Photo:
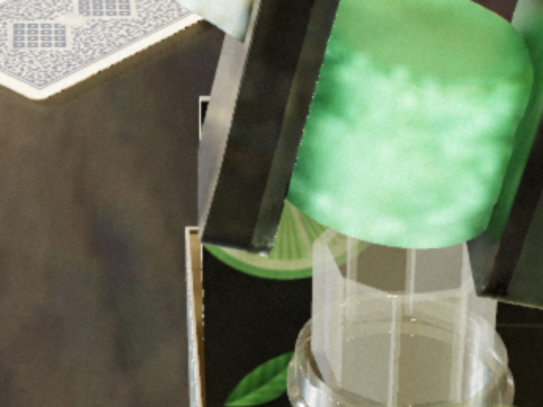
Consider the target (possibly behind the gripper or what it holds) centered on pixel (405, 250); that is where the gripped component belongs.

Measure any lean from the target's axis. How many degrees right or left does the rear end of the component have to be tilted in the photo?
12° left.

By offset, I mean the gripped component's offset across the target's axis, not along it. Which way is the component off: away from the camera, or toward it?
toward

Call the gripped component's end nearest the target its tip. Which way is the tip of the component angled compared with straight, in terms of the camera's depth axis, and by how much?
Toward the camera, 2°

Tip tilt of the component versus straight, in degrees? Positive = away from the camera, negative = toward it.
-2°

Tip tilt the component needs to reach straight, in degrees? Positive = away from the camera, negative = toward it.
+2°

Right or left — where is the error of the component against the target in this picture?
Left

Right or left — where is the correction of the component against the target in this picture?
Right
